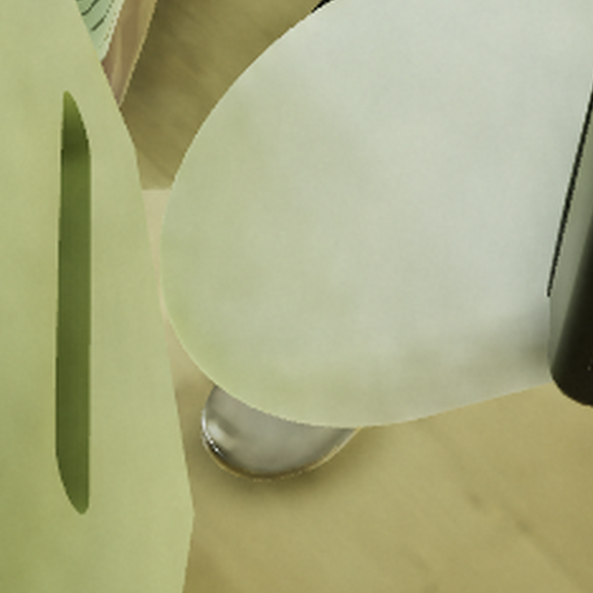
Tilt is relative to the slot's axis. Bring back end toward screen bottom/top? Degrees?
Toward screen bottom, 9°
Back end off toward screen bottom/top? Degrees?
Toward screen top, 9°
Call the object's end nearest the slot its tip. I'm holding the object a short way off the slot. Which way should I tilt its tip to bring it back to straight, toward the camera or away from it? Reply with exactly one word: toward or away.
toward
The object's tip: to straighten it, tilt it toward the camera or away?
Toward, by 19°.
